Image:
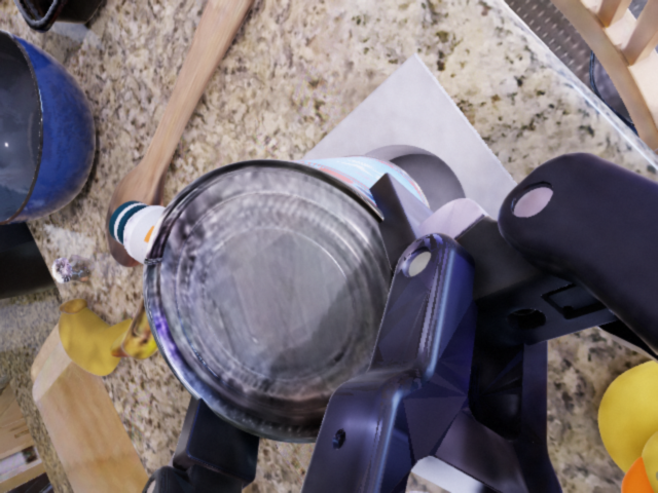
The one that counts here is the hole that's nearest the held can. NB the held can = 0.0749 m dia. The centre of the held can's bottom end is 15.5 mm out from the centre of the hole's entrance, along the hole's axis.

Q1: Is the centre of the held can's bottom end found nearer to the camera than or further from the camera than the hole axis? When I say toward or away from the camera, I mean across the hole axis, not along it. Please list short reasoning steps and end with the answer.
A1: Leading end at [357, 229], hole at [392, 218]
Gap along the axis ≈ 15.5 mm
Pushed straight in, it lands at [369, 228]
Its miss has a component of 23.6 px further from the camera
Scale that way ≈ 1.75 px/mm
Offset = 23.6 / 1.75 = 13.5 mm
Answer: further
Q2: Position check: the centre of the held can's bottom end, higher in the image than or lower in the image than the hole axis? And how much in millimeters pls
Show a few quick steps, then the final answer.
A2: Leading end at [357, 229], hole at [392, 218]
Gap along the axis ≈ 15.5 mm
Pushed straight in, it lands at [369, 228]
Its miss has a component of 9.9 px toward the bottom of the picture
Scale that way ≈ 1.86 px/mm
Offset = 9.9 / 1.86 = 5.3 mm
Answer: lower, 5.3 mm
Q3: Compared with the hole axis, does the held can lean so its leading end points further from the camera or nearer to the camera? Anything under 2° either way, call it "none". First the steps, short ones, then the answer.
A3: Leading end at [357, 229]
50 mm back along its center line: [332, 253]
If it were straight, that would be at [306, 233]
The difference has a component of 23.1 px nearer to the camera
At about 2.18 px/mm, that's 23.1 / 2.18 = 10.6 mm
Its back end leans asin(10.6 / 50) = 12° that way, so its leading end points further from the camera
Answer: further
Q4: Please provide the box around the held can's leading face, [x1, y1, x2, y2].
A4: [289, 154, 432, 298]
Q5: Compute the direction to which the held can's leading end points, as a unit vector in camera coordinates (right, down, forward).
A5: [0.26, -0.23, 0.94]
